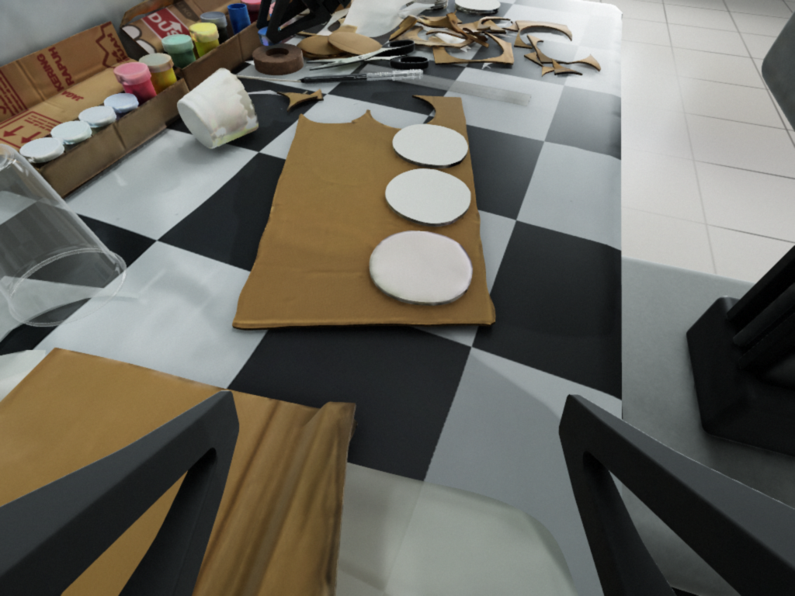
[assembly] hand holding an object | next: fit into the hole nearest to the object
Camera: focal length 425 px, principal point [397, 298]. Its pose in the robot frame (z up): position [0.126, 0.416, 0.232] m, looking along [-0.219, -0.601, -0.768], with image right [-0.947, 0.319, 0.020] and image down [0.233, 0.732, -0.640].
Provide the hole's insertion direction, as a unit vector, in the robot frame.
[0.00, 0.00, -1.00]
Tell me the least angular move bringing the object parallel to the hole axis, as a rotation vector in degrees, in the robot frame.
[1, -6, 0]
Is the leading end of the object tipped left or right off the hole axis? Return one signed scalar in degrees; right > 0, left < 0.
+5.7
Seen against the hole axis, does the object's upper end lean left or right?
Left
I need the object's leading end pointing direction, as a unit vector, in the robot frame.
[-0.10, -0.02, -0.99]
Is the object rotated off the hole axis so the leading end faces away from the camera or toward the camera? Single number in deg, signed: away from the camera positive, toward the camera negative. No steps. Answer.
+1.7
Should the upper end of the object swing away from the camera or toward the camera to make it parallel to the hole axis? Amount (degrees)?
Away, 1.7 degrees
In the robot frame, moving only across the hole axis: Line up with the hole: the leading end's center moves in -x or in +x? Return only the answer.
-x
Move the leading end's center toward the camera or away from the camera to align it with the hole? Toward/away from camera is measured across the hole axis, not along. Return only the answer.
Toward
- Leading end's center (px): [272, 40]
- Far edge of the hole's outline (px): [276, 47]
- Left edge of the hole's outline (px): [265, 53]
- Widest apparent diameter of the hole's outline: 24 px
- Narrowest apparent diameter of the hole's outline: 9 px
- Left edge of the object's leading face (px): [260, 42]
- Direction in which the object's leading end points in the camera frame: [0.07, 0.60, 0.80]
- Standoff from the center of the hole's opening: 8.1 mm
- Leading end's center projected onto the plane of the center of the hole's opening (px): [273, 47]
